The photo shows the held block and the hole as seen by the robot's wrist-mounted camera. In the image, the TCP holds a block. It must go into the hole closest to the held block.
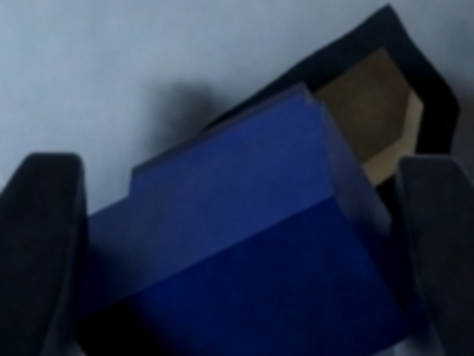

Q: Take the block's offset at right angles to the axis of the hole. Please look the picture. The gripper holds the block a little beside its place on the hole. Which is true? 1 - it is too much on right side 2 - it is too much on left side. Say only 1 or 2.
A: 2
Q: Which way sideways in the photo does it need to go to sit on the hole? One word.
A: right
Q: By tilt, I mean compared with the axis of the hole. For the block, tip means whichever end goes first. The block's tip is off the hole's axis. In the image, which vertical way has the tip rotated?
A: Up
